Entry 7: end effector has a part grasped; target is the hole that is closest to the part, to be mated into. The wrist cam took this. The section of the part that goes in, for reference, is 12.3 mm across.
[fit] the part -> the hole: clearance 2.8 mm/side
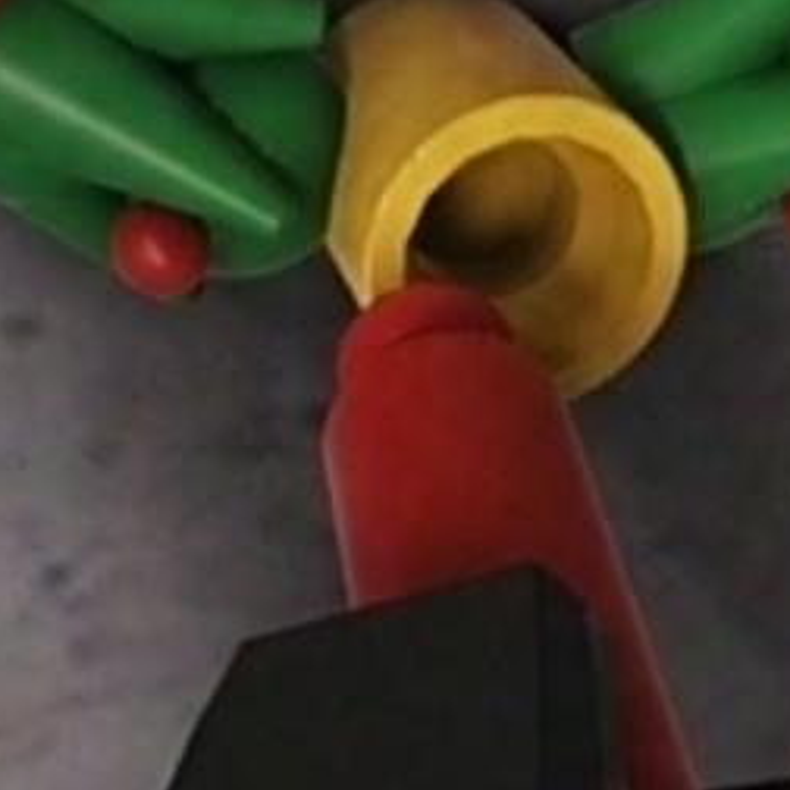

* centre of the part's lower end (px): (424, 349)
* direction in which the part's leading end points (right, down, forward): [-0.21, -0.65, 0.73]
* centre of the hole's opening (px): (530, 262)
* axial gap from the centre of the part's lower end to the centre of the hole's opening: 3.9 mm
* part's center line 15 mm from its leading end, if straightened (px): (486, 453)
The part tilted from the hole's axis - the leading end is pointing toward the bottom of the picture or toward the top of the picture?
up
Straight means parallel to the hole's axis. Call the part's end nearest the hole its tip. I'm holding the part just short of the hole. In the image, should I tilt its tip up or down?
Down
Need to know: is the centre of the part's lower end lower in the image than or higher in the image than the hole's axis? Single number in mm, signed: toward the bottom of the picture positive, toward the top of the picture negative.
3.5
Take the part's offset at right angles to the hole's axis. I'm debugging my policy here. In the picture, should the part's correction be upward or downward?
Upward
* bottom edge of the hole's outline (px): (532, 379)
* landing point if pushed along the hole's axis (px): (410, 325)
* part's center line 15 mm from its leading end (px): (458, 481)
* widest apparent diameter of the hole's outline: 263 px
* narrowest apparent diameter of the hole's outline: 229 px
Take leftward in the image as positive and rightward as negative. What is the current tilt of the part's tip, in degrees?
-7°
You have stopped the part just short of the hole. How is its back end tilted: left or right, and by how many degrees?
Left, 7°
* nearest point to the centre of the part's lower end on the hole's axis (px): (547, 284)
